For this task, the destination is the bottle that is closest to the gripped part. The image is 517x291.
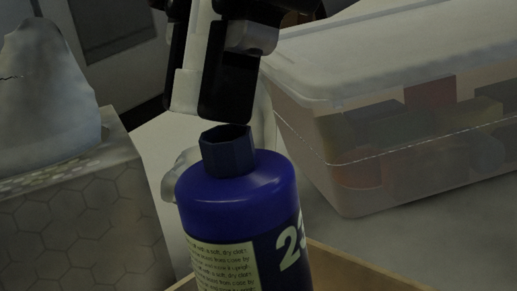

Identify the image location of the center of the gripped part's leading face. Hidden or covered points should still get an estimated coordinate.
(203, 115)
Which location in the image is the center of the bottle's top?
(224, 133)
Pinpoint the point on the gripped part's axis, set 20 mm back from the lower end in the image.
(210, 66)
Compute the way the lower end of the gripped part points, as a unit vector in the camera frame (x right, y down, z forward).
[-0.15, 0.98, 0.09]
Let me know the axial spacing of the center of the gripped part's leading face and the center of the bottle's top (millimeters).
6.8
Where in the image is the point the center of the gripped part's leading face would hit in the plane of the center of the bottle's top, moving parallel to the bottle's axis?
(206, 130)
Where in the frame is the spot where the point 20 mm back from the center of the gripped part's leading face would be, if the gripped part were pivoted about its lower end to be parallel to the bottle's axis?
(192, 68)
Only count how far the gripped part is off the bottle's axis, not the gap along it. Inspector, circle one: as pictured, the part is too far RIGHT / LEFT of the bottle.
Left
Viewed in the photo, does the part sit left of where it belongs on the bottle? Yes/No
Yes
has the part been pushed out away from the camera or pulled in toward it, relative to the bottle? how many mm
pushed out away from the camera, 7.7 mm
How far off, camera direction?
7.7 mm too far from the camera.
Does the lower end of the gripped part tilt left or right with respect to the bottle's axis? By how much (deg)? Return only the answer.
21° left
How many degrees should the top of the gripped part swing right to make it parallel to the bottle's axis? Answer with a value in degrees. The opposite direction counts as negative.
-21
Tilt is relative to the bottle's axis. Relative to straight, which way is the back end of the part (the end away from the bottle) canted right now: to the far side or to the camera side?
Far side
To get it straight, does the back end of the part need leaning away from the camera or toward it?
Toward the camera
